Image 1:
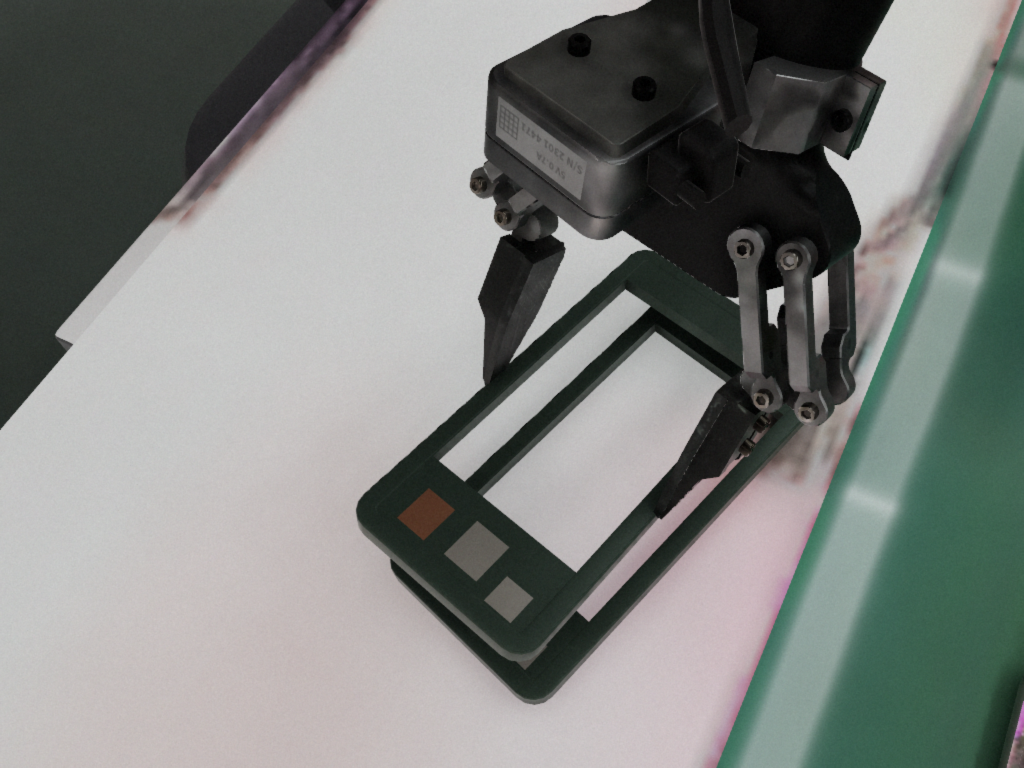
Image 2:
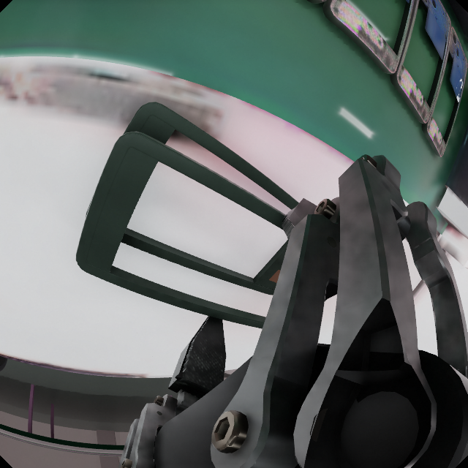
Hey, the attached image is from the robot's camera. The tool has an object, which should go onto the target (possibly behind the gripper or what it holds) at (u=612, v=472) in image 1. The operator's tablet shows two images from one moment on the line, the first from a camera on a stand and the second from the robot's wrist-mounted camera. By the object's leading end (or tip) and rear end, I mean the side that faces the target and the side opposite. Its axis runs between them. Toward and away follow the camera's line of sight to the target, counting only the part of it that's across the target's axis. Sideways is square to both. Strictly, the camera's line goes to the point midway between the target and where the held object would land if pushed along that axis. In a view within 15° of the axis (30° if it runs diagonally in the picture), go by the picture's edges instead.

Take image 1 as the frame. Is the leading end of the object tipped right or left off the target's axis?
left
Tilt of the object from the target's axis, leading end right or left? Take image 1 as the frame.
left
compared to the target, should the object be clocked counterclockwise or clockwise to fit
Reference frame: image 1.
clockwise
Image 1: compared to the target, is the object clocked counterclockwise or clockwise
counterclockwise
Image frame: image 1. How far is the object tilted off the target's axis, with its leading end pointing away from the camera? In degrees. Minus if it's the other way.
-4
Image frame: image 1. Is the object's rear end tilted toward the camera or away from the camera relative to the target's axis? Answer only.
away
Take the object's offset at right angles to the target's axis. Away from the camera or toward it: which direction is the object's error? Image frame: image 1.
Away from the camera.
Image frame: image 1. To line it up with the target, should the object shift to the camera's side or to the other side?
the camera's side
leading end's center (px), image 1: [589, 433]
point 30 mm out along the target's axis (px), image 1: [614, 434]
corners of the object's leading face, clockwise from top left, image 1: [346, 519], [640, 253], [800, 358], [521, 673]
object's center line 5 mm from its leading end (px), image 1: [591, 425]
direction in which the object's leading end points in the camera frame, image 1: [-0.06, 0.57, 0.82]
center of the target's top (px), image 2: [233, 230]
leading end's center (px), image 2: [235, 263]
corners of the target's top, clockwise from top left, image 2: [147, 93], [335, 233], [275, 297], [80, 226]
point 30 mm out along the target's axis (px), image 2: [251, 261]
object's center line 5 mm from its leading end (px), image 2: [237, 268]
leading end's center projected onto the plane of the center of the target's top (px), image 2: [225, 243]
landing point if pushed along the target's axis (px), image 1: [589, 457]
